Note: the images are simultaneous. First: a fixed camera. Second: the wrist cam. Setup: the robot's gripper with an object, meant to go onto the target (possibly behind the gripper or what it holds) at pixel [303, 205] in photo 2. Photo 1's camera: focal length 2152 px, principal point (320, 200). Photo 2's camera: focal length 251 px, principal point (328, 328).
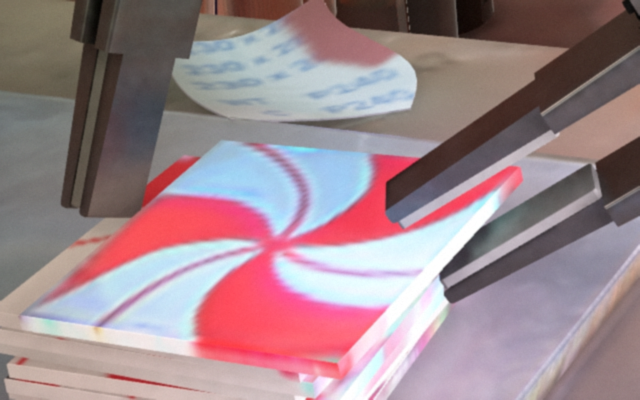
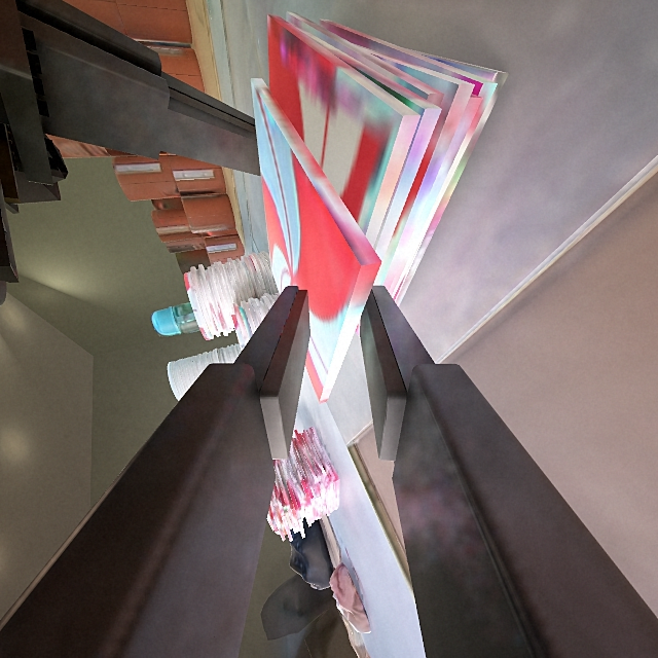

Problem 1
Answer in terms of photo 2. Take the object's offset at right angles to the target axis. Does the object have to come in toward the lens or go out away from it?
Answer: out
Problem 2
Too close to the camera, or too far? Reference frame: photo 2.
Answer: Too close.
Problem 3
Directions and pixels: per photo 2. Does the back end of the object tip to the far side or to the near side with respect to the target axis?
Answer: Far side
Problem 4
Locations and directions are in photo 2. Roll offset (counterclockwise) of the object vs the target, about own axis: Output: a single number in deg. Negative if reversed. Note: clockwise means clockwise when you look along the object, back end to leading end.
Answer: -1
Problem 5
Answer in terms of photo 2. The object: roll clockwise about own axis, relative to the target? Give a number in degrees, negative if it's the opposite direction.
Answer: 1
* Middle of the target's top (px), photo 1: (234, 249)
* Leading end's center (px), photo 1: (276, 254)
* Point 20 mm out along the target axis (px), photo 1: (224, 186)
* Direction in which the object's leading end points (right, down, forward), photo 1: [0.20, 0.87, 0.45]
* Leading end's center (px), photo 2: (300, 267)
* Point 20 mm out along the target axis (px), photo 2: (260, 210)
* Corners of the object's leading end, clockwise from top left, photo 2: (262, 78), (382, 261), (326, 401), (277, 269)
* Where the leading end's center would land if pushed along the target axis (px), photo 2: (319, 263)
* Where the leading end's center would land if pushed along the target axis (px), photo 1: (281, 286)
